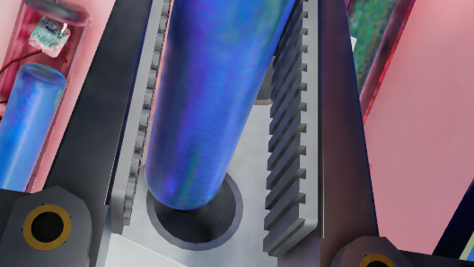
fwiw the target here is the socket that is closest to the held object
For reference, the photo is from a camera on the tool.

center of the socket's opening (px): [195, 202]
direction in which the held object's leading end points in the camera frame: [-0.19, 0.62, 0.76]
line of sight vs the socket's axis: 26 degrees
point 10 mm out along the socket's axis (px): [200, 189]
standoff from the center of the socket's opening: 2.2 mm
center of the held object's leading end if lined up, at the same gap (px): [196, 199]
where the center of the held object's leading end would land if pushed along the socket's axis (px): [181, 181]
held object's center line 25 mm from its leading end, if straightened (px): [195, 138]
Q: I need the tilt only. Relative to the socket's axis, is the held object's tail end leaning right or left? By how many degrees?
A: 1 degree left
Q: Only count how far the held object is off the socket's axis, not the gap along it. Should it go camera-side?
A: Yes.
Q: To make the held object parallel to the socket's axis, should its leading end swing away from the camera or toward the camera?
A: away
